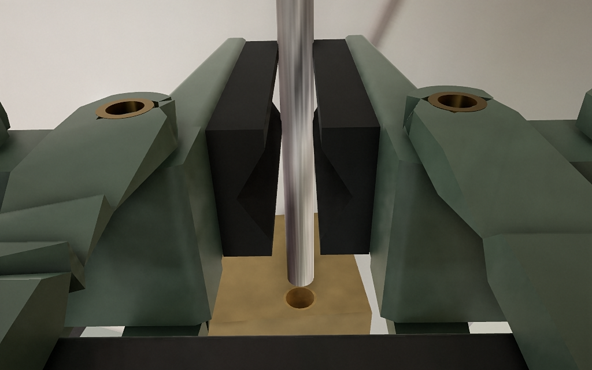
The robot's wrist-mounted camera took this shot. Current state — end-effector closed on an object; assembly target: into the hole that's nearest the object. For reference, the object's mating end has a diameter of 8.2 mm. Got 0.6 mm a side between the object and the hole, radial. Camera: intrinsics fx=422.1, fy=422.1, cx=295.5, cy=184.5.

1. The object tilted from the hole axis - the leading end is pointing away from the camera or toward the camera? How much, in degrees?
away, 1 degree

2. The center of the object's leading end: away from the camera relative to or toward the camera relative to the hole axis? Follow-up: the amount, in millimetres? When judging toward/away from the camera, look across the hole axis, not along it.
toward, 3.2 mm

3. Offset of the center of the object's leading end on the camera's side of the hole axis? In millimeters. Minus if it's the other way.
+3.2

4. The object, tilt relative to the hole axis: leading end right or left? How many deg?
0 degrees

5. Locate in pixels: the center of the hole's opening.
(300, 297)

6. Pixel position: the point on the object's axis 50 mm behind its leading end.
(297, 128)

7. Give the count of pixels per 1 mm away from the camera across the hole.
2.2

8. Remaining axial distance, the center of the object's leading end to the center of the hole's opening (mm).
11.6 mm

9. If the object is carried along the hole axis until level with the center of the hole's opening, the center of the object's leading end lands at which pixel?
(300, 304)

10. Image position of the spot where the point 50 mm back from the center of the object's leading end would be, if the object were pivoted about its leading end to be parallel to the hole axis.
(298, 127)
